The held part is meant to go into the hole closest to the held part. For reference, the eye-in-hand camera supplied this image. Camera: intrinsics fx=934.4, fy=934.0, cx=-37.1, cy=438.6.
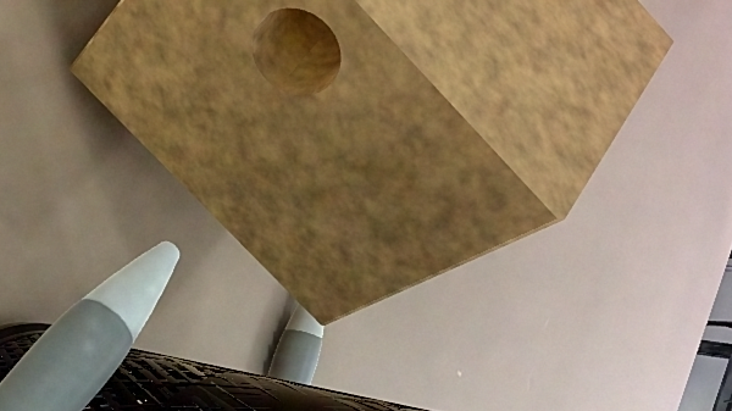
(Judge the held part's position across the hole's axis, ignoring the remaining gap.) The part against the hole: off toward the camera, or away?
away

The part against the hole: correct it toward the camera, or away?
toward the camera

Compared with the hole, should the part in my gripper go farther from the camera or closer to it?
It should go closer to the camera.

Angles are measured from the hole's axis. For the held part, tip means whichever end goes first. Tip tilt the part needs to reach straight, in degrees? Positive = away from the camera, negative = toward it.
+6°
